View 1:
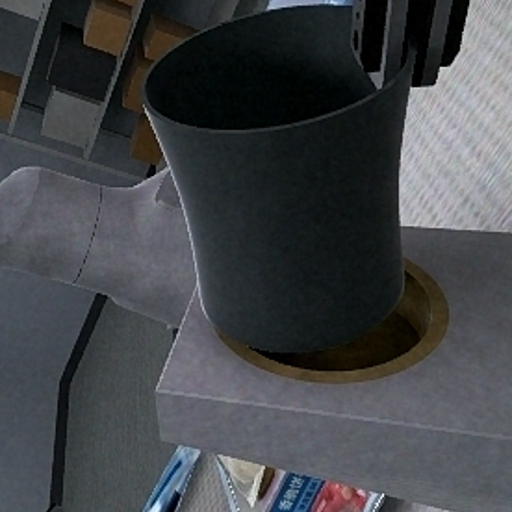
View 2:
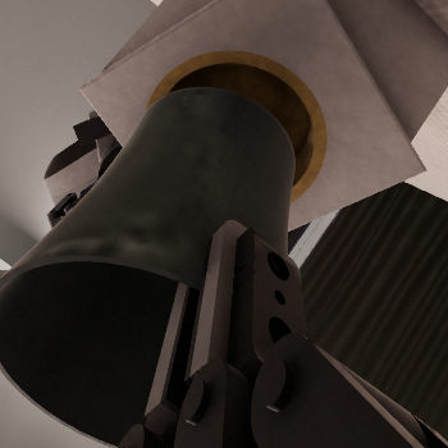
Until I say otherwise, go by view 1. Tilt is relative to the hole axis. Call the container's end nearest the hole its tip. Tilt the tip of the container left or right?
Left
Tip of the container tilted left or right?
Right
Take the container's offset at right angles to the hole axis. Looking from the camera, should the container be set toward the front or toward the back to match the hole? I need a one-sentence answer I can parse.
It should be set toward the front.
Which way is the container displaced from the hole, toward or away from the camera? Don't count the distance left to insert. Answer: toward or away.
away
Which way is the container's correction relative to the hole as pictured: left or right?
Right
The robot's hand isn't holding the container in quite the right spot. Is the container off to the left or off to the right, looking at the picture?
It's off to the left.
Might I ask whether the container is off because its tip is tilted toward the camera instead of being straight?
No
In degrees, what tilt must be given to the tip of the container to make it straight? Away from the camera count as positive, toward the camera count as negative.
-4°
